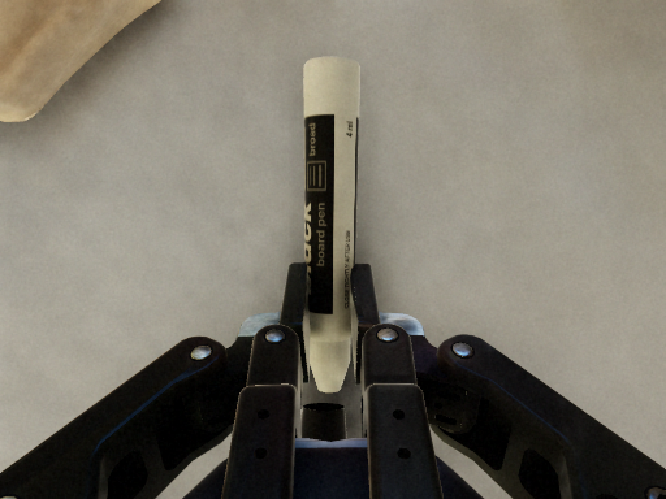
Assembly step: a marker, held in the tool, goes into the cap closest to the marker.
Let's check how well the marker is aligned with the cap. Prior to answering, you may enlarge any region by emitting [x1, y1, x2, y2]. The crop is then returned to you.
[180, 230, 400, 450]
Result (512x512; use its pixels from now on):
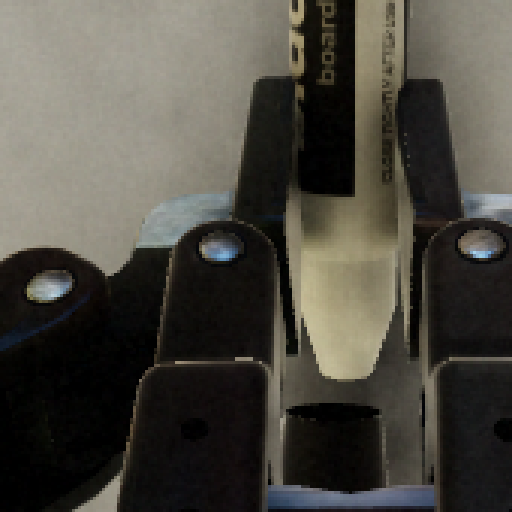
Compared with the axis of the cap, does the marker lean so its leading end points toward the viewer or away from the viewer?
away
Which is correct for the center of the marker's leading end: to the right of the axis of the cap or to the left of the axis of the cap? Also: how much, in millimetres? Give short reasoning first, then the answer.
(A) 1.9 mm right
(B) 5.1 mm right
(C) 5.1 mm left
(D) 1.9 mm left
Leading end at (346, 369), cap at (333, 413)
Gap along the axis ≈ 6.8 mm
Pushed straight in, it lands at (346, 416)
Its miss has a component of 12.6 px to the right
Scale that way ≈ 6.61 px/mm
Offset = 12.6 / 6.61 = 1.9 mm
Answer: A
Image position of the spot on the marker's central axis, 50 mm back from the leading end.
(349, 38)
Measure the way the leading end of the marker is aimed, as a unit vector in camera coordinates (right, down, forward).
[-0.01, 0.99, 0.10]
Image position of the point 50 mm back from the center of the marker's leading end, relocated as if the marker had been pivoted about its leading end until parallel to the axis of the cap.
(350, 40)
